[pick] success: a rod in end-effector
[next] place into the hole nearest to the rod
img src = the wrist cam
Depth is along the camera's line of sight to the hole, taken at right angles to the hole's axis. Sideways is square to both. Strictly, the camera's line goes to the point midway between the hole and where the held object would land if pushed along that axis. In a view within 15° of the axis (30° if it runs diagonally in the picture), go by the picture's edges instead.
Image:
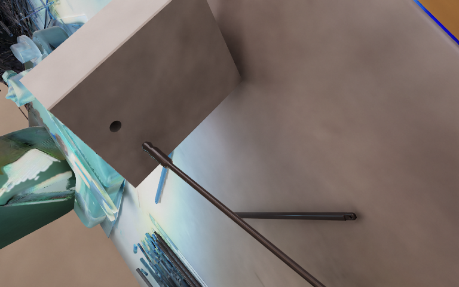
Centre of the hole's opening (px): (115, 126)
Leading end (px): (144, 144)
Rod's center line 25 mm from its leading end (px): (191, 182)
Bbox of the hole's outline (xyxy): [109, 120, 121, 132]
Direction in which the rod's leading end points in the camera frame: [-0.69, -0.47, 0.55]
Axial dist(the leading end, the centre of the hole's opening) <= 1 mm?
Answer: No
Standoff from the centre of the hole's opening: 12.5 mm
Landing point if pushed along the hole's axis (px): (125, 128)
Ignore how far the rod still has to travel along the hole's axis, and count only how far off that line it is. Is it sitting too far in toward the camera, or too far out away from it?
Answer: Too far out away from it
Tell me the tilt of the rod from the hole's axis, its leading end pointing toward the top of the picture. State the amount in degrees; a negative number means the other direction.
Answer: -2
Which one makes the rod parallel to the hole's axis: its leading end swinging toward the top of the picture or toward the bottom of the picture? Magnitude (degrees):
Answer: 2 degrees up
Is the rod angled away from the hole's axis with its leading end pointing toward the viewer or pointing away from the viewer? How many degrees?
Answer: 2 degrees toward
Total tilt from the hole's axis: 3 degrees
